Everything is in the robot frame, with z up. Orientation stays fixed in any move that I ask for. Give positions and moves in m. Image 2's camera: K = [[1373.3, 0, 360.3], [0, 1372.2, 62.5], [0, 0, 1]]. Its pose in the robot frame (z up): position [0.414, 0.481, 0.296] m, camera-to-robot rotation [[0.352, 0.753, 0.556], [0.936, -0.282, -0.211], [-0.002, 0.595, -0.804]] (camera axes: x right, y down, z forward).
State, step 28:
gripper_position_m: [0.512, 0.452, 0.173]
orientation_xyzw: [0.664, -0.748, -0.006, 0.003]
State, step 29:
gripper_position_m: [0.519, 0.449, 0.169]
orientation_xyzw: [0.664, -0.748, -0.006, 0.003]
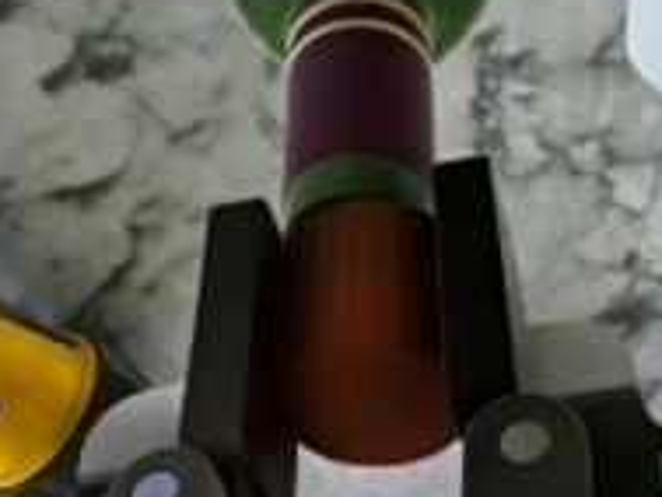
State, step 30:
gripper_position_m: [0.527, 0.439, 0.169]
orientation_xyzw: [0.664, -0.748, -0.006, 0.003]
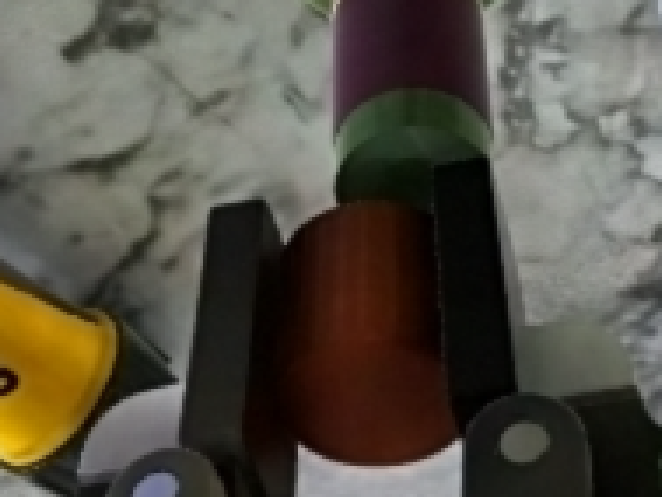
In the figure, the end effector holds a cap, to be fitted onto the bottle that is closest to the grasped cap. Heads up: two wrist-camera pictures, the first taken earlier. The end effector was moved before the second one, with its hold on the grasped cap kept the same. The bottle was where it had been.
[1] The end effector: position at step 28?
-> [0.512, 0.452, 0.173]
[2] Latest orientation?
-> [0.664, -0.748, -0.006, 0.003]
